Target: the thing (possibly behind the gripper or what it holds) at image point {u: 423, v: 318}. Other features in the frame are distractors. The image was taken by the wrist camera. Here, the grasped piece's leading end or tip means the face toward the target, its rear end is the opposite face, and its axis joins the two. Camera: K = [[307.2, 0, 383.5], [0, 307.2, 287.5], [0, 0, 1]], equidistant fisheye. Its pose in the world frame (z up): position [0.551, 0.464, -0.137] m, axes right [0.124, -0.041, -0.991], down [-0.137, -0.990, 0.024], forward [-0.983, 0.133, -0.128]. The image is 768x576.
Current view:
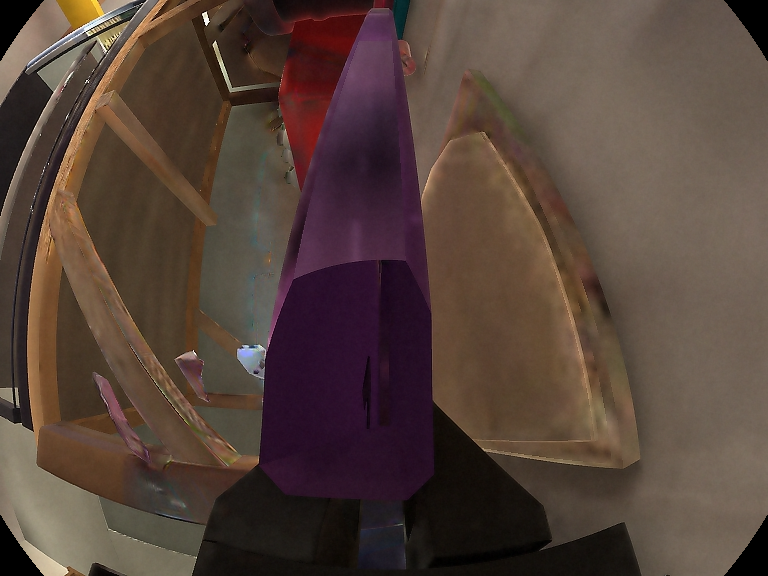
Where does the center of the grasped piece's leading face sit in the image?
[393, 276]

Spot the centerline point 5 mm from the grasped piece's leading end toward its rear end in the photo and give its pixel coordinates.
[382, 276]

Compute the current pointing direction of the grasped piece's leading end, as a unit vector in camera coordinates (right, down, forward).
[1.00, 0.00, -0.01]

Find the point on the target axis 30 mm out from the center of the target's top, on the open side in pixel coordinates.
[368, 320]

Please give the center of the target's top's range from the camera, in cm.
16.8 cm

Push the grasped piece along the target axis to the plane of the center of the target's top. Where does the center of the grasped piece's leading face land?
[433, 275]

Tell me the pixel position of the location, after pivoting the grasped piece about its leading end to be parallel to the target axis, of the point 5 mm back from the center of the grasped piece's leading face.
[382, 276]

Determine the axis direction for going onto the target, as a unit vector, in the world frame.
[0.00, 0.00, -1.00]

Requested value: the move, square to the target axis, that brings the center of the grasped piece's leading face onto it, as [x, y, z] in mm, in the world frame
[-23.9, -19.2, 0.0]

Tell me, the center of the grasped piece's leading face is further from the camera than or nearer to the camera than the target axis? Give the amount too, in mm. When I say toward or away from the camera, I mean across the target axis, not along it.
21.9 mm nearer

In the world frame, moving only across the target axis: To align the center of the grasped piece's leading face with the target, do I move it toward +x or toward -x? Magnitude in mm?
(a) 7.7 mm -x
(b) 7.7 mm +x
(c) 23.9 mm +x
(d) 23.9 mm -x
d

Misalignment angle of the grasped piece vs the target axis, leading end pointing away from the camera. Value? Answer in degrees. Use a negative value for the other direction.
-8

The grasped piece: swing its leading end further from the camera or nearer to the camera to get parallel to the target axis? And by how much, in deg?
8 degrees further

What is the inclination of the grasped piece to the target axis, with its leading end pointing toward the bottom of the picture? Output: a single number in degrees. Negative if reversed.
2

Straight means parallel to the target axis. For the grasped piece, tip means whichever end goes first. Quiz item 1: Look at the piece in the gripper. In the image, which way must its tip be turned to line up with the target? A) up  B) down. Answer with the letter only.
A

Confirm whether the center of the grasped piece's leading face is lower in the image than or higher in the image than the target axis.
Higher

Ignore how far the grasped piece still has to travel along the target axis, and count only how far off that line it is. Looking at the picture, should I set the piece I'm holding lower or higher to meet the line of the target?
lower
